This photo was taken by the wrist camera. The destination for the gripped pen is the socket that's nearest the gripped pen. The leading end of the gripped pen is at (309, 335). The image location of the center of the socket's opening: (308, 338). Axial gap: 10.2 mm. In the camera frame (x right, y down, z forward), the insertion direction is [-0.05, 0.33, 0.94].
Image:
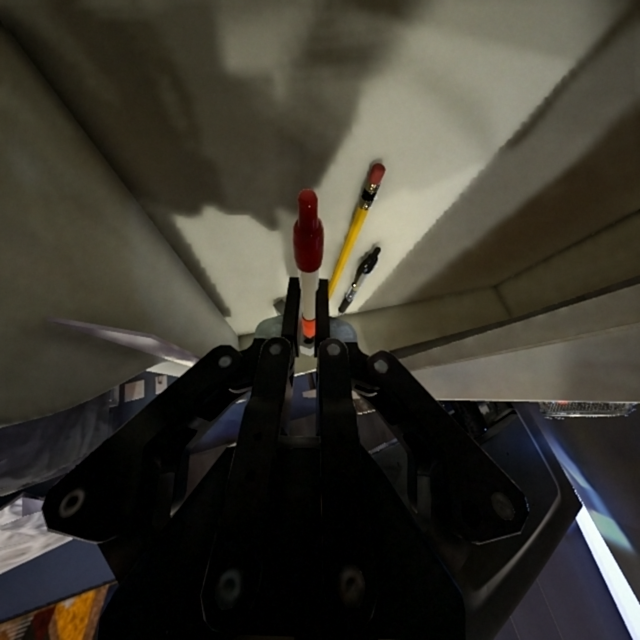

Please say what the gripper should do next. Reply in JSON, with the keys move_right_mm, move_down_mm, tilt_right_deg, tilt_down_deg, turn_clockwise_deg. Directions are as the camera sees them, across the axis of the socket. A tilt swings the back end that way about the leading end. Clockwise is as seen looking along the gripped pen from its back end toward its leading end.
{"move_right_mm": -1.4, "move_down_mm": -0.1, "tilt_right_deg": 0, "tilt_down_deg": 1, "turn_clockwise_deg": 0}
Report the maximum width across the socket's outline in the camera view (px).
13 px
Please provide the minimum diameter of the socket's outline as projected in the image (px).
12 px
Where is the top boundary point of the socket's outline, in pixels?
(308, 332)
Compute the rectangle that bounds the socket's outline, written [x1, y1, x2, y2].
[302, 332, 314, 344]
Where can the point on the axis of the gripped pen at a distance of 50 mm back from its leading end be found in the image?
(309, 317)
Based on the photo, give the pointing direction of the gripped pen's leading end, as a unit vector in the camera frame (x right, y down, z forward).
[-0.05, 0.34, 0.94]
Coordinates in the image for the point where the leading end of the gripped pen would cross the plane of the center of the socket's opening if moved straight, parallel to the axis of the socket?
(309, 338)
